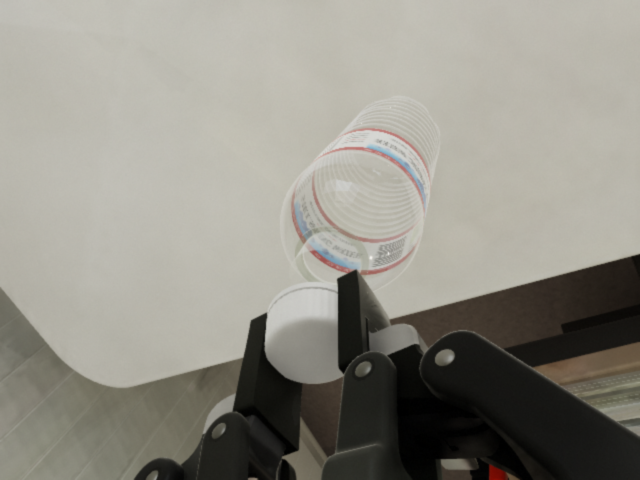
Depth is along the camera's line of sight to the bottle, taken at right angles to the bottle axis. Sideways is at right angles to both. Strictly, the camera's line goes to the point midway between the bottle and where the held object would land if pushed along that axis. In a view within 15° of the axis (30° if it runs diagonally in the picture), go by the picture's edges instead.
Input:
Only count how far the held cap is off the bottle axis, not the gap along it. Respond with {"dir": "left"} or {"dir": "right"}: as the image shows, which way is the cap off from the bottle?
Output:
{"dir": "right"}
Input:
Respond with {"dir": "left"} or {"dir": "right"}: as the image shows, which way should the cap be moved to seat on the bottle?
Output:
{"dir": "left"}
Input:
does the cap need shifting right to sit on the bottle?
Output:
no
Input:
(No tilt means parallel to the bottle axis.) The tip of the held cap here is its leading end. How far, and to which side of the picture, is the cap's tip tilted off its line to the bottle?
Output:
18° to the left
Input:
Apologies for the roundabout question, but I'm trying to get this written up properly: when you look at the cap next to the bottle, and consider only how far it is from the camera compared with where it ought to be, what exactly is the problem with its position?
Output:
It's too close to the camera
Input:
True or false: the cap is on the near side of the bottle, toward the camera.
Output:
True
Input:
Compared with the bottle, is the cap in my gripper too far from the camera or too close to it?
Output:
It's too close to the camera.
